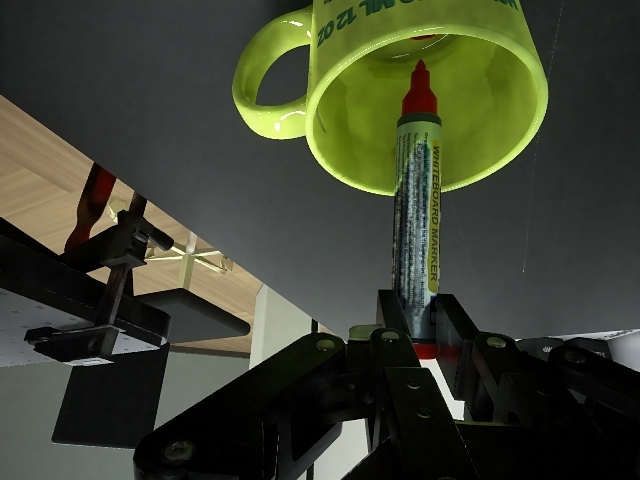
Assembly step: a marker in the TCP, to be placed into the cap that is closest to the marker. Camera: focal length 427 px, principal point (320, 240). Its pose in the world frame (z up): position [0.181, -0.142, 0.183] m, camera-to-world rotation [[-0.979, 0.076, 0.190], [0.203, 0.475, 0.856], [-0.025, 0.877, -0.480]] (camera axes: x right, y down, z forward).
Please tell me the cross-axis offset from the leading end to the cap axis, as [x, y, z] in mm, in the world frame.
[-0.1, 4.1, -2.4]
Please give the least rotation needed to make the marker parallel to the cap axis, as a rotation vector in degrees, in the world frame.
[-11, 0, 1]
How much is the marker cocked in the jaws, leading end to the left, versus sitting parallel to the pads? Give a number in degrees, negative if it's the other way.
-1
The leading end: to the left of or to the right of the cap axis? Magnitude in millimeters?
0 mm
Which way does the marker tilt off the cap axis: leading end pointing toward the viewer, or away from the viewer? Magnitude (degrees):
11 degrees away
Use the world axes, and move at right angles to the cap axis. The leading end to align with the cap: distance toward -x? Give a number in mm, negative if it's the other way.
0
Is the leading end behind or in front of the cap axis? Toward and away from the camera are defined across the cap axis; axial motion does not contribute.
in front
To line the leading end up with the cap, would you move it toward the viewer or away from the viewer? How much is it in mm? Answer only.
5 mm away
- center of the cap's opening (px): (421, 31)
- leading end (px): (420, 59)
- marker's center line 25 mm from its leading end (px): (419, 117)
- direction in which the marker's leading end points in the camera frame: [0.06, -0.99, 0.14]
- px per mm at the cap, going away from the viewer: 1.0
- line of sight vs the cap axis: 67 degrees
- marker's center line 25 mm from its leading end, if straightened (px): (419, 121)
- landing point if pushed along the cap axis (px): (421, 26)
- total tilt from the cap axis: 11 degrees
